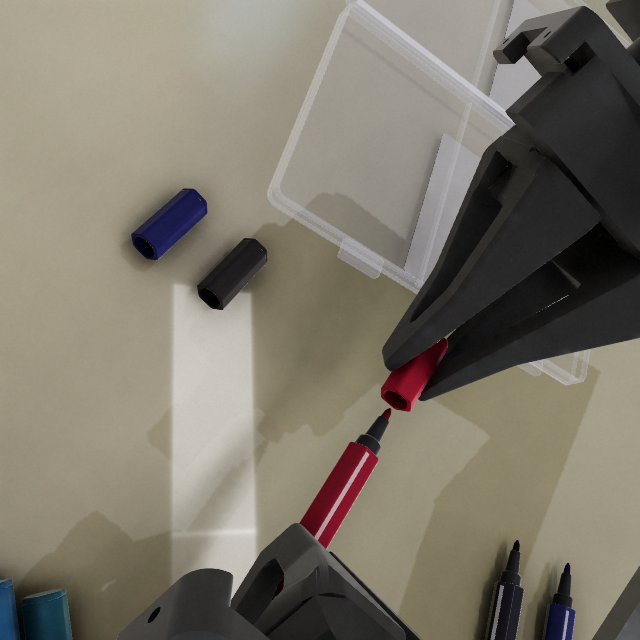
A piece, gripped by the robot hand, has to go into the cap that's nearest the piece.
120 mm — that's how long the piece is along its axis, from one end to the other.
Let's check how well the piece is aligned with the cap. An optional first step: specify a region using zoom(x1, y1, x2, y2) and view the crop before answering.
zoom(320, 360, 450, 490)
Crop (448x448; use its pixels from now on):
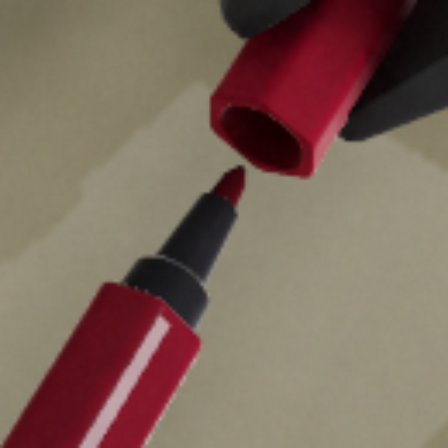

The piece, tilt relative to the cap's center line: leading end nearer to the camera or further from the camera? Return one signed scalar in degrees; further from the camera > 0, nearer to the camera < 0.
+1.2

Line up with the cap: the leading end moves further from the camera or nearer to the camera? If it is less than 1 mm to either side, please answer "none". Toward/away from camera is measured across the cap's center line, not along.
Nearer

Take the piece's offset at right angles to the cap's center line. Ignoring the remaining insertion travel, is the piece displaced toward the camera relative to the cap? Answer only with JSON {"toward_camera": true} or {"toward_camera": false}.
{"toward_camera": false}

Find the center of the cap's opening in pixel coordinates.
(260, 137)

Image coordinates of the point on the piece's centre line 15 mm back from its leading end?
(163, 297)

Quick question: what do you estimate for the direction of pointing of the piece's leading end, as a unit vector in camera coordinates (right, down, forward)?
[0.51, -0.69, 0.51]

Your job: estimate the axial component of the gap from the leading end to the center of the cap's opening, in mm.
2.4

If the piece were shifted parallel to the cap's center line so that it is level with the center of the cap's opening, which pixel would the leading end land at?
(256, 145)

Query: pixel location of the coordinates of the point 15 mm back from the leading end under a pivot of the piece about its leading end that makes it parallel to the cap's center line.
(160, 297)
